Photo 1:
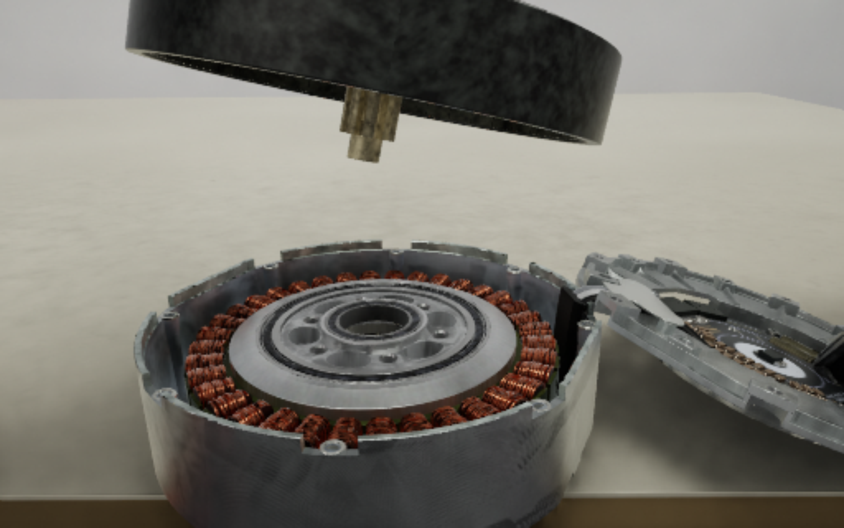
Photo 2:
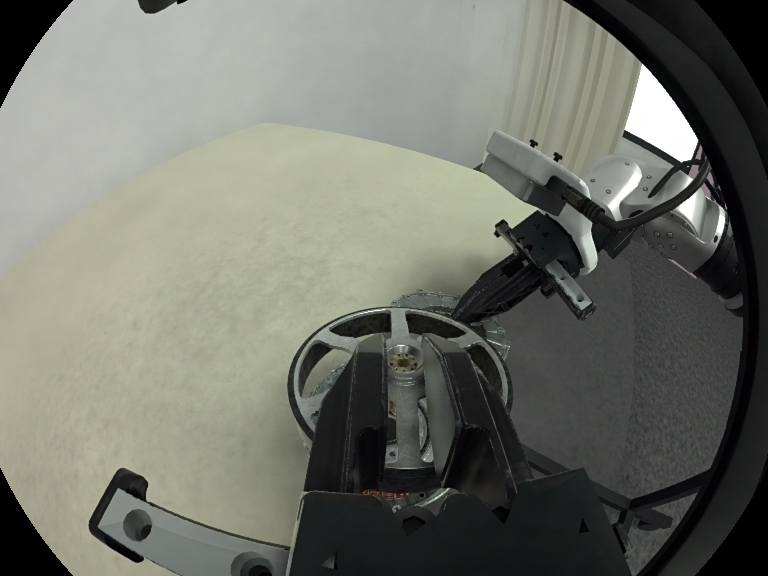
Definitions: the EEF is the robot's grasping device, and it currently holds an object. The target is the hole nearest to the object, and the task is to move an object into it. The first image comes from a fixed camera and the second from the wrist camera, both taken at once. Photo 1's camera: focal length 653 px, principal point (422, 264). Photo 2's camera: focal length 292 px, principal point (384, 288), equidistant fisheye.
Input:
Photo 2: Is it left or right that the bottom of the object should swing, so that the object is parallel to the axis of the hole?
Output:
left
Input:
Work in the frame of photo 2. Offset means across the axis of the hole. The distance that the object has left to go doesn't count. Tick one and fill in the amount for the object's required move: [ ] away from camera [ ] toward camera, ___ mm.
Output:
Away from camera, 2 mm
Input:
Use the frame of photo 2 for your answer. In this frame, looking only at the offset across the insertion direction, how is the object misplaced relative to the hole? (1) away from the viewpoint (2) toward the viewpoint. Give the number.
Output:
2
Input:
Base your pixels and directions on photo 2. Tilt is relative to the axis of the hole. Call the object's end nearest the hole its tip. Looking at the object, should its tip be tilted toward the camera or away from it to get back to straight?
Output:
away
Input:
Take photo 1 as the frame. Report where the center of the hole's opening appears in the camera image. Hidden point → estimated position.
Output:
(374, 319)
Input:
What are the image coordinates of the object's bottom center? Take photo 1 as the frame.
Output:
(362, 160)
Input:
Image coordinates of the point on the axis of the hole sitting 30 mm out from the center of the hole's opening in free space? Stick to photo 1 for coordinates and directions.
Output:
(368, 181)
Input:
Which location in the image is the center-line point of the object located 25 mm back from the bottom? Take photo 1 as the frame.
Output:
(386, 25)
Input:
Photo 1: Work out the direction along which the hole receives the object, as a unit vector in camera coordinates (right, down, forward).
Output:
[0.01, 0.94, 0.34]
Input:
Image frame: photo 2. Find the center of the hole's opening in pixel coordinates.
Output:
(387, 427)
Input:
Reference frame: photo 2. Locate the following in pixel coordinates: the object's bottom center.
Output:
(397, 409)
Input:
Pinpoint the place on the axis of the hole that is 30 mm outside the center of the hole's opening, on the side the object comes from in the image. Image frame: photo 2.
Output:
(391, 408)
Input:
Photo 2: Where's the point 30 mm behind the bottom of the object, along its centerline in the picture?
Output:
(403, 362)
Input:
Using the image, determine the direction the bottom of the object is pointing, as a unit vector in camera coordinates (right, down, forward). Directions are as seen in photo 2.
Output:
[-0.03, 0.86, 0.51]
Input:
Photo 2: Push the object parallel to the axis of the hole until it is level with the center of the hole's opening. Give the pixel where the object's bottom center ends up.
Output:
(392, 432)
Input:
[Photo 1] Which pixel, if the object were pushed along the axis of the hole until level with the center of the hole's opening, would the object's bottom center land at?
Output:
(369, 325)
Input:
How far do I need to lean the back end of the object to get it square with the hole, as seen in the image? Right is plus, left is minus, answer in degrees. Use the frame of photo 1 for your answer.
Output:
-12.1°
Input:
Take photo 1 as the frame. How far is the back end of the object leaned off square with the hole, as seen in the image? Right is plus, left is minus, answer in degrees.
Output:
12.1°
